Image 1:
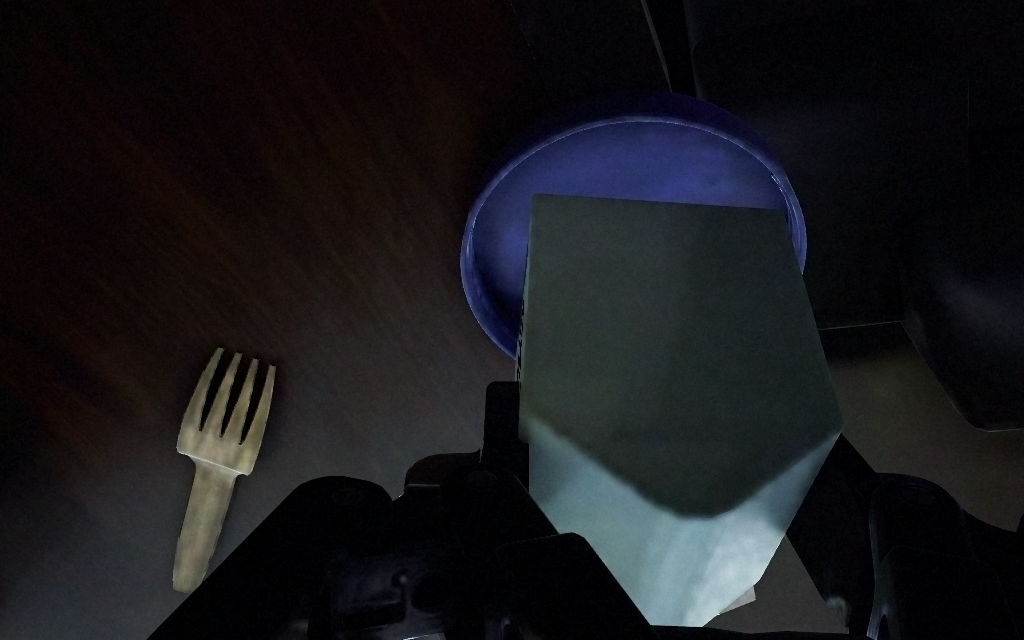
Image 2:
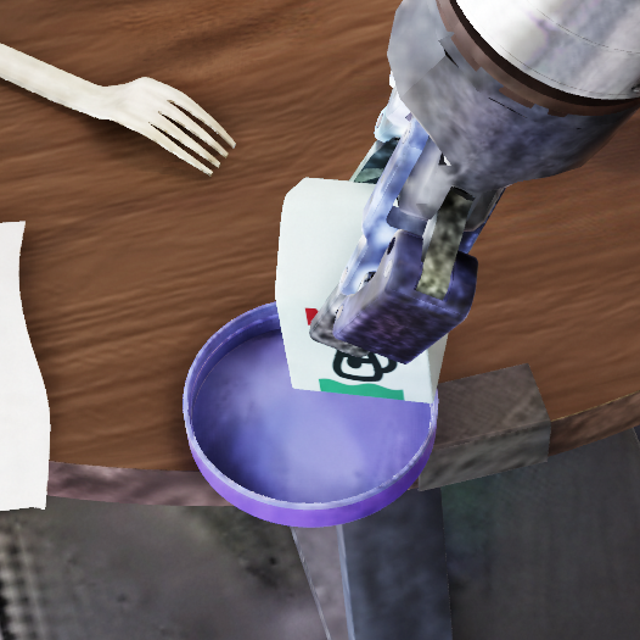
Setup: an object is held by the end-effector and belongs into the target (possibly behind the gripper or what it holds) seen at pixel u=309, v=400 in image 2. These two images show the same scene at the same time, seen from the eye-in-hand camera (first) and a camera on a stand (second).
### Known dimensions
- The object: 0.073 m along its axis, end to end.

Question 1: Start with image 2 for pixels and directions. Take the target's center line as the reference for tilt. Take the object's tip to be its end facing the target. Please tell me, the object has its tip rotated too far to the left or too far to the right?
Too far to the right.
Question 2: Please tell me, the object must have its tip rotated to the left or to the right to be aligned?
To the left.
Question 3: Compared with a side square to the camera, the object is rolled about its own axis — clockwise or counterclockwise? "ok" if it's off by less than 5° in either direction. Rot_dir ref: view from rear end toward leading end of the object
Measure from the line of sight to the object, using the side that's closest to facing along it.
Clockwise
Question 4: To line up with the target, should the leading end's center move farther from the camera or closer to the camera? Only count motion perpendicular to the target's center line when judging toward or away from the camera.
Farther
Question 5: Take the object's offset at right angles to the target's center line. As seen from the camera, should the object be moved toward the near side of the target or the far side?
far
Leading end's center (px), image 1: (637, 290)
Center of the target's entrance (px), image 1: (630, 270)
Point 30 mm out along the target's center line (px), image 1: (636, 343)
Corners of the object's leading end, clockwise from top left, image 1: (531, 190), (784, 207), (724, 371), (515, 358)
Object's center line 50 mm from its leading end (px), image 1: (656, 481)
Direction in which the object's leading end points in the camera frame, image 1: [0.03, -0.72, 0.70]
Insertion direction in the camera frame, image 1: [0.05, -0.64, 0.76]
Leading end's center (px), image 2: (376, 338)
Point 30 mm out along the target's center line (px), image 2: (309, 352)
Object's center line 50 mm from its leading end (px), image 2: (362, 251)
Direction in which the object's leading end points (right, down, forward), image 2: [0.13, 0.53, 0.84]
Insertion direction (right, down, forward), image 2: [0.03, 0.54, 0.84]
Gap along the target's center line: 39 mm
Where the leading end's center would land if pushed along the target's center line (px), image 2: (375, 401)
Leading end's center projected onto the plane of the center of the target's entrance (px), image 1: (628, 196)
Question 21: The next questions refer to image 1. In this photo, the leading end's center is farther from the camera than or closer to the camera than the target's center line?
Closer
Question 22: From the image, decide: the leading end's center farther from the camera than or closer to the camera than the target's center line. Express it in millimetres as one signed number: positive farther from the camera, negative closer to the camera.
-24
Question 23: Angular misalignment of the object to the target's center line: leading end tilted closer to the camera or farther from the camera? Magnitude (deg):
Closer, 6°
